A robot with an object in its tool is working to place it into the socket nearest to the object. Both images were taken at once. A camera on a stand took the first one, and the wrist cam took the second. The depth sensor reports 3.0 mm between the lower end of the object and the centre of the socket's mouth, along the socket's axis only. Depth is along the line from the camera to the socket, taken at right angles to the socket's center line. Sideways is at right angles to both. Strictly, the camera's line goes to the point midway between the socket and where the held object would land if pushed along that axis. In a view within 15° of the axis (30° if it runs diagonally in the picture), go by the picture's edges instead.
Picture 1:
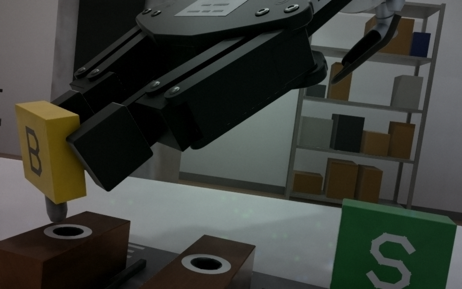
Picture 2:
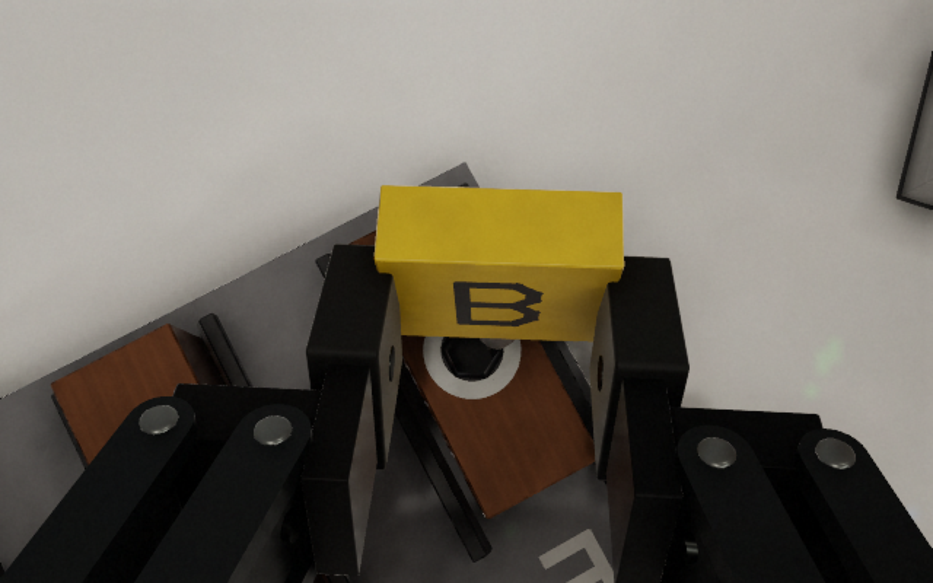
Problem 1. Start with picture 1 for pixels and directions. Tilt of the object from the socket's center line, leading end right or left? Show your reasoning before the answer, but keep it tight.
Leading end at [58, 219]
30 mm back along its center line: [47, 125]
If it were straight, that would be at [66, 123]
The difference has a component of 18.8 px left
At about 3.65 px/mm, that's 18.8 / 3.65 = 5.2 mm
Its upper end leans asin(5.2 / 30) = 10° that way, so its leading end points right
So: Right
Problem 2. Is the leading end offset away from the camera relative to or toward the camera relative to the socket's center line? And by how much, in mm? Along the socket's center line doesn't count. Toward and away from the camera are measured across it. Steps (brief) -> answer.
Leading end at [58, 219], socket at [68, 231]
Gap along the axis ≈ 3.0 mm
Pushed straight in, it lands at [57, 228]
Its miss has a component of 2.3 px away from the camera
Scale that way ≈ 1.05 px/mm
Offset = 2.3 / 1.05 = 2.2 mm
So: Away, 2.2 mm
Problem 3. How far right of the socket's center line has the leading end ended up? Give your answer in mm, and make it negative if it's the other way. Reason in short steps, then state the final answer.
Leading end at [58, 219], socket at [68, 231]
Gap along the axis ≈ 3.0 mm
Pushed straight in, it lands at [57, 228]
Its miss has a component of 11.1 px left
Scale that way ≈ 3.46 px/mm
Offset = 11.1 / 3.46 = 3.2 mm
So: -3.2
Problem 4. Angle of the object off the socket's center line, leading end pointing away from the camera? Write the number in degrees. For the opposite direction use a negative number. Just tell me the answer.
9
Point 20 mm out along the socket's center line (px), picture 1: [74, 167]
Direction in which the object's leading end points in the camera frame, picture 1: [-0.01, 0.96, 0.29]
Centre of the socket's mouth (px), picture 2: [472, 350]
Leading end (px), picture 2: [497, 334]
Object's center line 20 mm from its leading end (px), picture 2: [498, 279]
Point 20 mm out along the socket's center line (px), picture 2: [479, 334]
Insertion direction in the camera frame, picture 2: [-0.04, 0.16, 0.99]
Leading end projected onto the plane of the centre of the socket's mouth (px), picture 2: [496, 336]
